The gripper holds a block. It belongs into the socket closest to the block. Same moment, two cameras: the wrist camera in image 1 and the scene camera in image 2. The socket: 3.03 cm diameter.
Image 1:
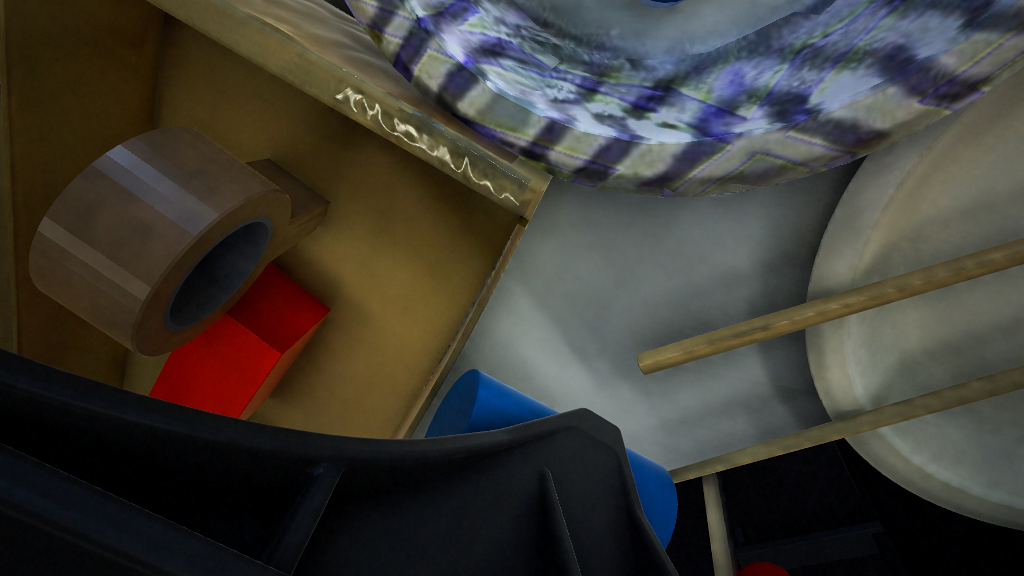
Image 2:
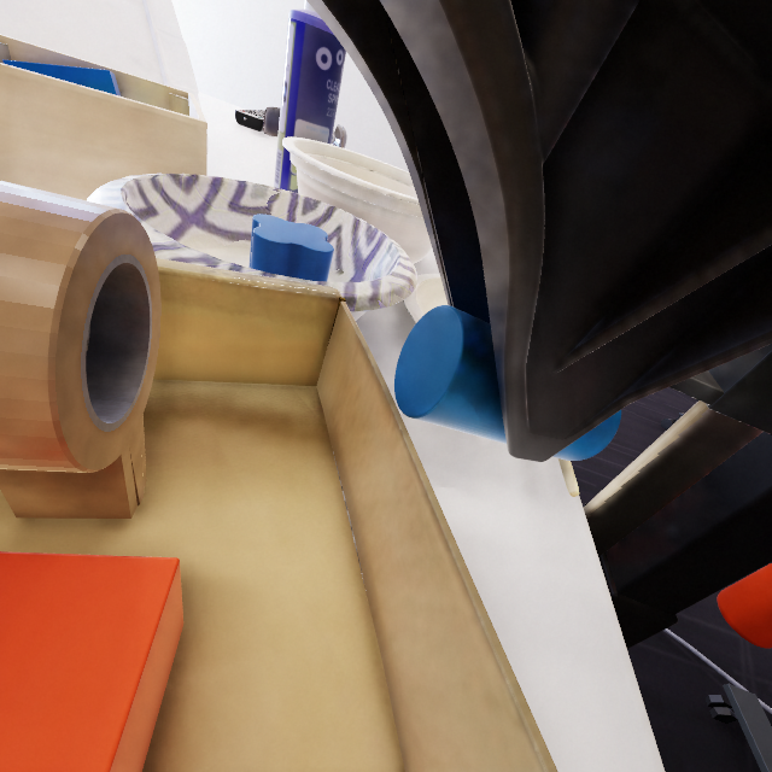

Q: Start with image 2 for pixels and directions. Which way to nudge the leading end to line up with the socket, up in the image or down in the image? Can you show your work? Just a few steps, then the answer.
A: Leading end at [423, 360], socket at [124, 344]
Gap along the axis ≈ 63.0 mm
Pushed straight in, it lands at [130, 313]
Its miss has a component of 31.5 px up in the image
Scale that way ≈ 5.18 px/mm
Offset = 31.5 / 5.18 = 6.1 mm
Final answer: Down
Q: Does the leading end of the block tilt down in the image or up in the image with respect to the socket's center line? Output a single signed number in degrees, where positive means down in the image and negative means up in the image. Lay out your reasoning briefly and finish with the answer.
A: Leading end at [423, 360]
20 mm back along its center line: [483, 382]
If it were straight, that would be at [491, 371]
The difference has a component of 11.6 px down in the image
At about 3.71 px/mm, that's 11.6 / 3.71 = 3.1 mm
Its rear end leans asin(3.1 / 20) = 9° that way, so its leading end points up in the image
Final answer: -9
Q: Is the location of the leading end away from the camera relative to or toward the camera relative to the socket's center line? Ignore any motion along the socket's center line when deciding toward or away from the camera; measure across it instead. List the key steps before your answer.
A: Image 2: leading end at [423, 360], socket at [124, 344]
Image 1: leading end at [446, 424], socket at [222, 273]
Let g be the gap along the axis, d the offset away from image 2's camera, and s the offset downward in image 2
s ≈ -6.1 mm
In image 2 it looks 60.6 mm out along the axis: 0.95 g + 0.3 d + 0.01 s = 60.6
In image 1 it looks -0.6 mm across the axis (down is positive): -0.98 d - 0.19 s = -0.6
Solving: g = 63.3 mm, d = 1.8 mm
Final answer: Away
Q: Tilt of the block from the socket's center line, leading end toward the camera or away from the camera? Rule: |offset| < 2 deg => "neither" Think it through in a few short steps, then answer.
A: If it were straight, the block would be seen about 114° from end-on
It's seen about 120° from end-on
Its rear end leans 120 - 114 = 6° away from the camera, so its leading end points toward the camera
Final answer: Toward
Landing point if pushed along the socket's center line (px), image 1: [216, 266]
